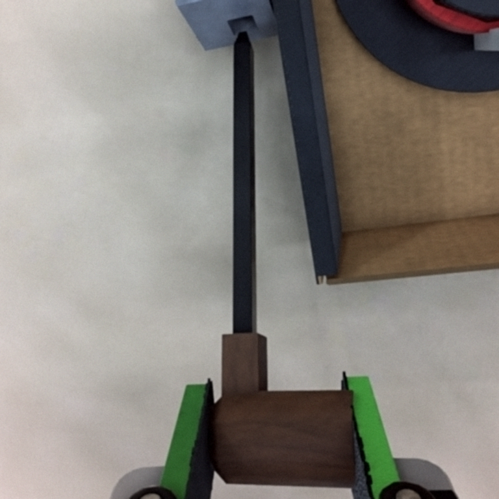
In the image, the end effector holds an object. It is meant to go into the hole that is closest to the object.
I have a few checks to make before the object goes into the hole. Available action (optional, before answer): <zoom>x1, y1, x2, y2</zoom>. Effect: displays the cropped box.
<zoom>150, 0, 300, 150</zoom>
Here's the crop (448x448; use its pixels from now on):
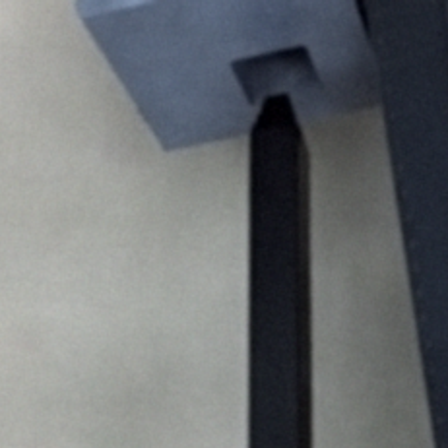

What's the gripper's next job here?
Swing the object's back end 3.6° to the right and 5.8° further from the camera, pivoting on its leading end. Shift the object 2 mm nearer to the camera. Then slide it straight in.

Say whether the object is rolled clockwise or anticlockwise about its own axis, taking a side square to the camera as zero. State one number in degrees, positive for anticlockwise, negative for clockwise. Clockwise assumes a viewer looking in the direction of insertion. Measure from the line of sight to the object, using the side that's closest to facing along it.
15.9
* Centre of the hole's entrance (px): (276, 76)
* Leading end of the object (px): (279, 100)
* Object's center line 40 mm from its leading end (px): (280, 404)
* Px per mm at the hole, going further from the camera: 5.2
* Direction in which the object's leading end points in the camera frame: [-0.01, -0.96, 0.28]
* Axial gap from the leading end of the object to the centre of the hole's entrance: 2 mm
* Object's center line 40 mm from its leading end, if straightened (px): (304, 418)
